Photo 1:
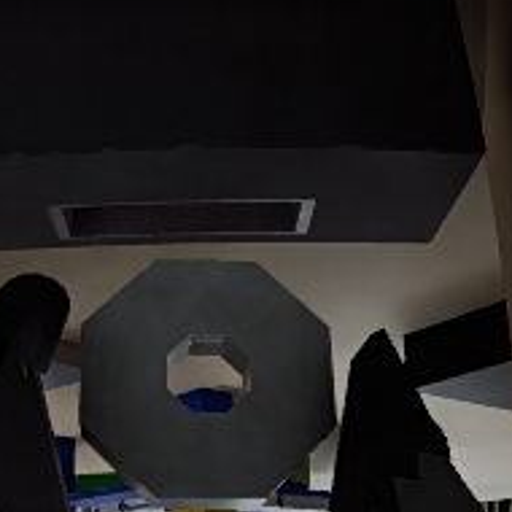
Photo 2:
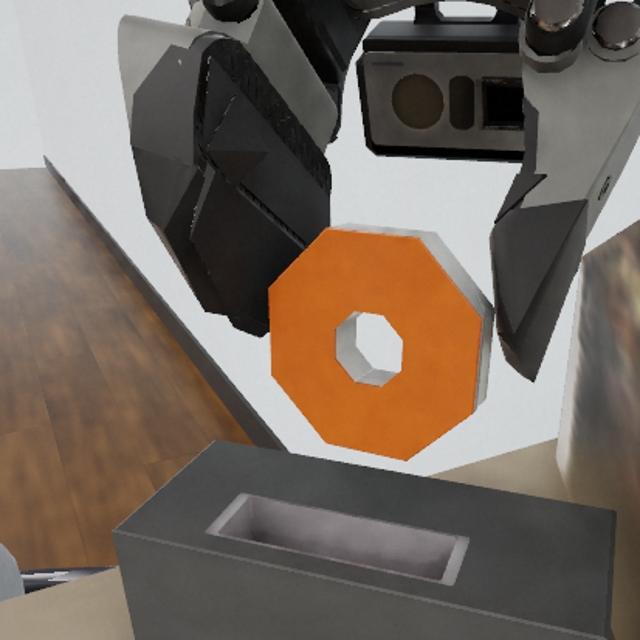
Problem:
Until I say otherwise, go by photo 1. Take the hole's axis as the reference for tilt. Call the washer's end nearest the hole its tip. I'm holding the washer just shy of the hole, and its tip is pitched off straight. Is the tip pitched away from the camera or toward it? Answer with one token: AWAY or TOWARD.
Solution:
AWAY

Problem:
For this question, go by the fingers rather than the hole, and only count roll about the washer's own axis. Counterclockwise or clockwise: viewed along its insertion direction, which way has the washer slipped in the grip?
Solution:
It has slipped clockwise in the grip.

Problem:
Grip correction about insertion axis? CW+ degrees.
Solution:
-6°

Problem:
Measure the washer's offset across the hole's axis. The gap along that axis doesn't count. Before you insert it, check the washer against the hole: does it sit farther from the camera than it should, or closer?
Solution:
Closer

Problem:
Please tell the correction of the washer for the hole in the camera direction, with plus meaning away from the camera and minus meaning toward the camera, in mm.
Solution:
+10.3 mm

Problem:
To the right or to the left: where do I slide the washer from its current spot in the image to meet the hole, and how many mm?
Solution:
To the left, 3.8 mm

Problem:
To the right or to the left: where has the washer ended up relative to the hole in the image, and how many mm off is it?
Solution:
To the right, 3.8 mm

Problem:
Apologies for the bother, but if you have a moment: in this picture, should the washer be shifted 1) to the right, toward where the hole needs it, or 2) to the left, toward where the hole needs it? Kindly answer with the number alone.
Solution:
2

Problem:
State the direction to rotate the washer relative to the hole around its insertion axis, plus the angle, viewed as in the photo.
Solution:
counterclockwise, 5°

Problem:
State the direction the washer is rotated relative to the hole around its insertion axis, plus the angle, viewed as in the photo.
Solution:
clockwise, 5°

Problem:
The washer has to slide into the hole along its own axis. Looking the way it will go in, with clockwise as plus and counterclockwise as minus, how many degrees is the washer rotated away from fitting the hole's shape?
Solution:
+5°
